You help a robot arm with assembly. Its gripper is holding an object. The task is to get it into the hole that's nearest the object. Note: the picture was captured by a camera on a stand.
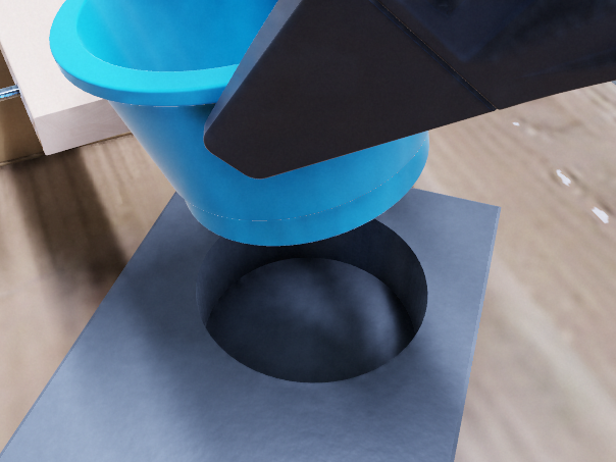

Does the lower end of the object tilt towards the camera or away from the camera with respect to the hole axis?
towards
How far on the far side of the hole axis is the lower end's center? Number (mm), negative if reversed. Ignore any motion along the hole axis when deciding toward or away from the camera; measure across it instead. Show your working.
Lower end at (303, 157), hole at (311, 283)
Gap along the axis ≈ 49.4 mm
Pushed straight in, it lands at (300, 299)
Its miss has a component of 16.4 px towards the camera
Scale that way ≈ 2.83 px/mm
Offset = 16.4 / 2.83 = 5.8 mm
So: -5.8
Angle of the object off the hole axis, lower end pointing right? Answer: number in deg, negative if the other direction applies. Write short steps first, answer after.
Lower end at (303, 157)
30 mm back along its center line: (269, 33)
If it were straight, that would be at (305, 32)
The difference has a component of 35.9 px left
At about 5.32 px/mm, that's 35.9 / 5.32 = 6.7 mm
Its rear end leans asin(6.7 / 30) = 13° that way, so its lower end points right
So: 13
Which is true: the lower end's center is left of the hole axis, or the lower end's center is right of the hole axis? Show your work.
Lower end at (303, 157), hole at (311, 283)
Gap along the axis ≈ 49.4 mm
Pushed straight in, it lands at (300, 299)
Its miss has a component of 10.3 px left
Scale that way ≈ 3.65 px/mm
Offset = 10.3 / 3.65 = 2.8 mm
So: left
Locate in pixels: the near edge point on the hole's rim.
(309, 382)
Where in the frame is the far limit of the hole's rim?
(313, 203)
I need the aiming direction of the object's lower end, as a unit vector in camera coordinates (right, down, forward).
[0.22, 0.70, 0.68]
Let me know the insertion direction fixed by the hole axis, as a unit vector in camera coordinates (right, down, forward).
[0.00, 0.68, 0.73]
